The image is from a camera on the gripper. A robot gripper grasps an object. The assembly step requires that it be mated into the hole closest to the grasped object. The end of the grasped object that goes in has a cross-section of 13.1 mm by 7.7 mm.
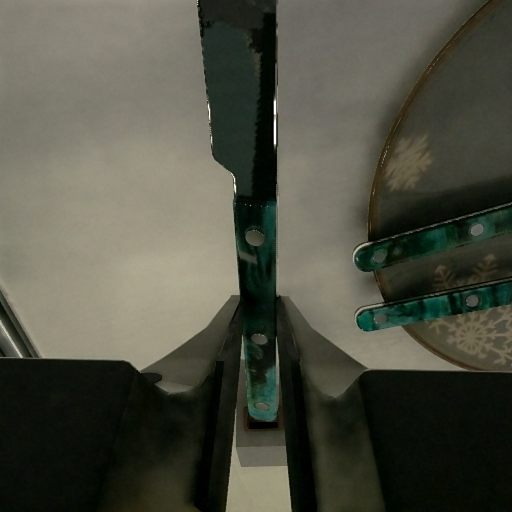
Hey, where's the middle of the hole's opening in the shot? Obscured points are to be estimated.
[263, 418]

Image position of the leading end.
[263, 413]

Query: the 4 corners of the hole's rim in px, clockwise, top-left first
[247, 408], [278, 407], [279, 428], [247, 429]

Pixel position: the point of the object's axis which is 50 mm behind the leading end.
[261, 346]

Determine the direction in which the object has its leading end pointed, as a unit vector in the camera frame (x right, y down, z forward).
[0.03, 0.77, 0.64]

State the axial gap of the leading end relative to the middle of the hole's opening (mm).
0.9 mm

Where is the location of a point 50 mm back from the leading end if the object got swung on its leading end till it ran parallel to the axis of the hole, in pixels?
[262, 373]

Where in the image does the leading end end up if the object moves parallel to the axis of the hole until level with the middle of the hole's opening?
[263, 414]

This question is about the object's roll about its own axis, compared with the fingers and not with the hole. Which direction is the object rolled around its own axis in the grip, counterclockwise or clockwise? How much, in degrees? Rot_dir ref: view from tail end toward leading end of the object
clockwise, 11°

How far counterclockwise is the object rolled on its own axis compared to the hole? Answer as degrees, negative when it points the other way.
-13

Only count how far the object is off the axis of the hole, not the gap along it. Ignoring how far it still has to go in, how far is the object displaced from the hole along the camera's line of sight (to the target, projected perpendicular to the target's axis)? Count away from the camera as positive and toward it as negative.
+1.8 mm

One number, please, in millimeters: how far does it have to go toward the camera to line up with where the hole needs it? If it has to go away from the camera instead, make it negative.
+1.8 mm

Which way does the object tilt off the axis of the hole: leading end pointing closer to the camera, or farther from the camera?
closer

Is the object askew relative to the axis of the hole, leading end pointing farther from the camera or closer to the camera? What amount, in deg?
closer, 13°

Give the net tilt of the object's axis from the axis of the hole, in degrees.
13°
